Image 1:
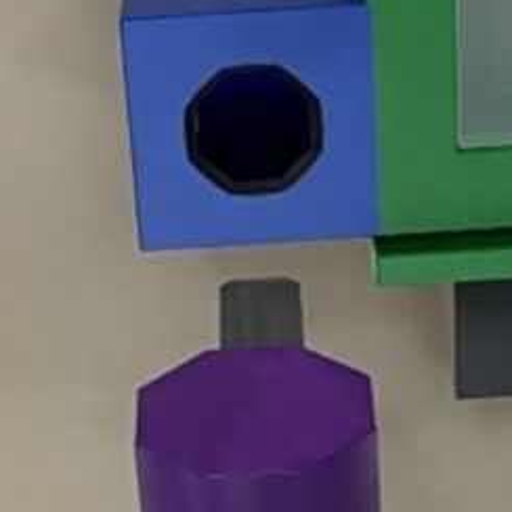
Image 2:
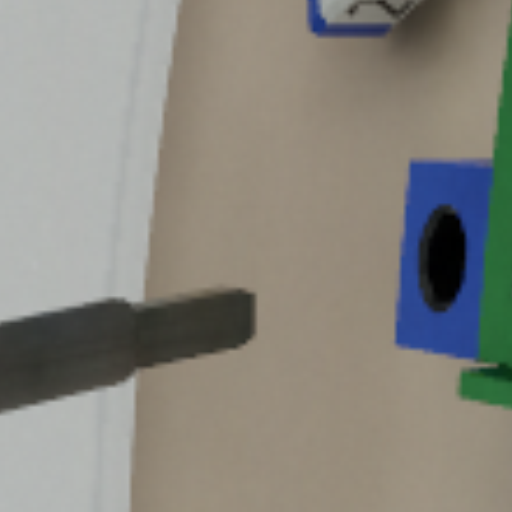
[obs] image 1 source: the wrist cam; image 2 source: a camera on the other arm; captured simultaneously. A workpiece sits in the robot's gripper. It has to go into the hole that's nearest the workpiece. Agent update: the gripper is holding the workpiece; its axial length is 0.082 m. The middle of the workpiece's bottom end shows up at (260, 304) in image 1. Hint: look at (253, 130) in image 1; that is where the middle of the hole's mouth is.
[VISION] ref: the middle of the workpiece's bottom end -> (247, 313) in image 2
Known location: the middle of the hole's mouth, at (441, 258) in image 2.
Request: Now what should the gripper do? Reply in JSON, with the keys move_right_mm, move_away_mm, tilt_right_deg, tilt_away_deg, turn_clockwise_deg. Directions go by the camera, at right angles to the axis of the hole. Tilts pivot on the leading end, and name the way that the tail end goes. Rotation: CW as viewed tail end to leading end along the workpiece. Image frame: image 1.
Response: {"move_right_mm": 0.4, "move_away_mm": -5.3, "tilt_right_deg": 0, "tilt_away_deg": -4, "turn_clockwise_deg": 0}
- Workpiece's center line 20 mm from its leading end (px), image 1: (264, 410)
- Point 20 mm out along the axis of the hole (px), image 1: (258, 198)
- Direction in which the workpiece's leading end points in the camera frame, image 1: [-0.01, -0.52, 0.86]
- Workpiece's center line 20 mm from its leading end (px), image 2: (131, 337)
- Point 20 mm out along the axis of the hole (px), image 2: (334, 266)
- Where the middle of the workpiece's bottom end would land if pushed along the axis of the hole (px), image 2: (437, 294)
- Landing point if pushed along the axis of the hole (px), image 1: (252, 175)
